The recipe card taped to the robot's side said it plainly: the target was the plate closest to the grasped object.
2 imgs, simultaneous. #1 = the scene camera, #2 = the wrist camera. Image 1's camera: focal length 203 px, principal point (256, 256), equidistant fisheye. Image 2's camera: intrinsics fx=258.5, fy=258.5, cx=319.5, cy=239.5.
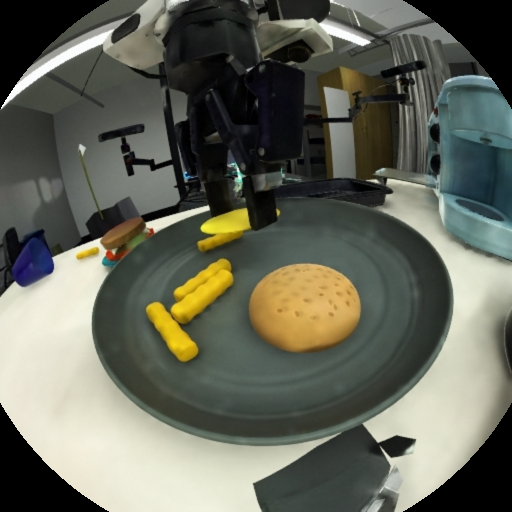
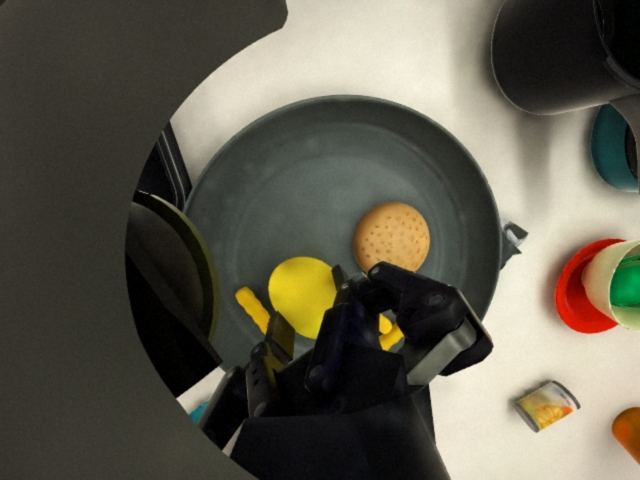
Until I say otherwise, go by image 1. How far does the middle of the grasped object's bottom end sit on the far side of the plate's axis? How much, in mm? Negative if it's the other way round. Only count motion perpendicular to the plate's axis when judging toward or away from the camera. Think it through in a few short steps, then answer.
Image 1: leading end at (242, 219), plate at (263, 238)
Image 2: leading end at (311, 298), plate at (346, 275)
Let g be the gap along the axis, d the offset away from image 1's camera, and s the offset to the right in image 1
s ≈ -14.4 mm
In image 1 it looks 17.8 mm out along the axis: 0.91 g + 0.4 d + 0.02 s = 17.8
In image 2 it looks -30.6 mm across the axis (right is positive): -0.89 d + 0.46 s = -30.6
Solving: g = 8.0 mm, d = 26.9 mm
Final answer: 26.9

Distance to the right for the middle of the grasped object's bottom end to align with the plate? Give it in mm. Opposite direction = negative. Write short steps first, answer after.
Leading end at (242, 219), plate at (263, 238)
Gap along the axis ≈ 7.9 mm
Pushed straight in, it lands at (243, 228)
Its miss has a component of 18.5 px to the left
Scale that way ≈ 1.29 px/mm
Offset = 18.5 / 1.29 = 14.3 mm
Final answer: 14.3

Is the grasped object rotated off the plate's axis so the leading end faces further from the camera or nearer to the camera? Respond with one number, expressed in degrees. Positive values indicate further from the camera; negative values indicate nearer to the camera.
-1

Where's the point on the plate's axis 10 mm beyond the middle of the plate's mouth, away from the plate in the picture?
(262, 225)

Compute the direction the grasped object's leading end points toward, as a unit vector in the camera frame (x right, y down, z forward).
[0.12, 0.88, 0.45]

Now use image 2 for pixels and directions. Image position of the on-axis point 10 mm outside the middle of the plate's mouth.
(349, 279)

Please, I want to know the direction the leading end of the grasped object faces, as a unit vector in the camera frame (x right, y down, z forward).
[-0.06, -0.21, 0.97]

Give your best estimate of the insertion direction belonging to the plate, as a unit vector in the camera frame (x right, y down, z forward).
[-0.09, -0.22, 0.97]

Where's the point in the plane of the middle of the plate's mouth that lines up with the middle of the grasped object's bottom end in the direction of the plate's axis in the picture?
(311, 293)

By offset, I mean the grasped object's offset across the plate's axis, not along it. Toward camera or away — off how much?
6.0 mm away from the camera.

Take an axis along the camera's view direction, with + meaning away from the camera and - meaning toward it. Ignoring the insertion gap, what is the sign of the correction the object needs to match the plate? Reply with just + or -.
-
